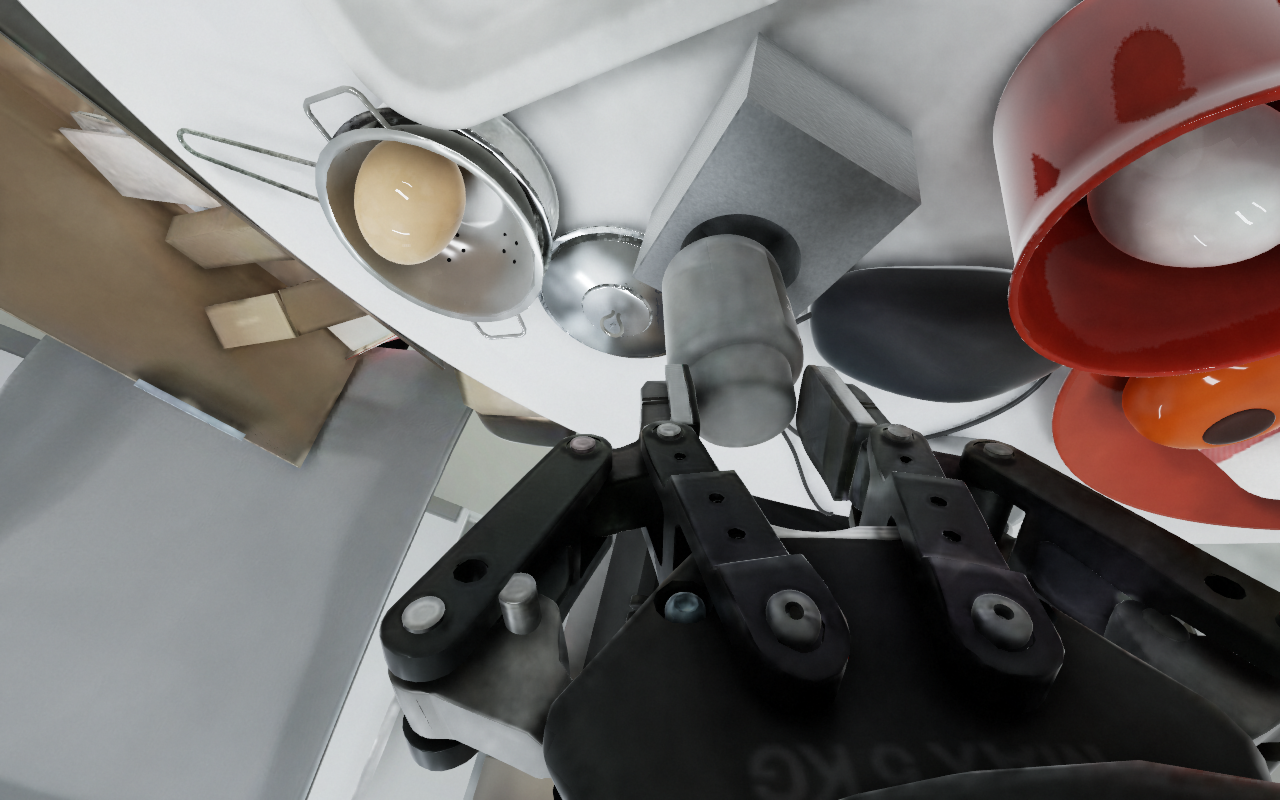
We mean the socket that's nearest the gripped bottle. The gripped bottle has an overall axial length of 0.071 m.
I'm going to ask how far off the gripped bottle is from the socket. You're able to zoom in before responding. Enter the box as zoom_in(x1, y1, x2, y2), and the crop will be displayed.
zoom_in(500, 140, 860, 500)
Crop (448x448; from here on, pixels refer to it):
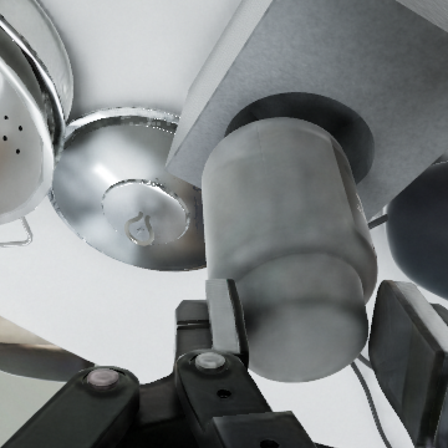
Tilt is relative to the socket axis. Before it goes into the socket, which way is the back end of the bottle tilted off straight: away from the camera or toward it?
The back end is tilted 12° toward the camera.
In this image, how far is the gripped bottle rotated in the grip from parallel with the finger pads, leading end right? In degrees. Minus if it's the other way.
0
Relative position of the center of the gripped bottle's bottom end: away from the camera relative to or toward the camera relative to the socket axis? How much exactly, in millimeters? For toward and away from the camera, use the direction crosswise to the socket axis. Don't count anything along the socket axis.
5.8 mm away
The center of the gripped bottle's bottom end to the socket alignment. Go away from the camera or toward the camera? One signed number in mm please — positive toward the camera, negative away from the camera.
5.8
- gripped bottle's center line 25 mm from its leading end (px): (282, 224)
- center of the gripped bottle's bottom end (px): (273, 177)
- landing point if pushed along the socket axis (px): (275, 164)
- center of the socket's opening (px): (297, 152)
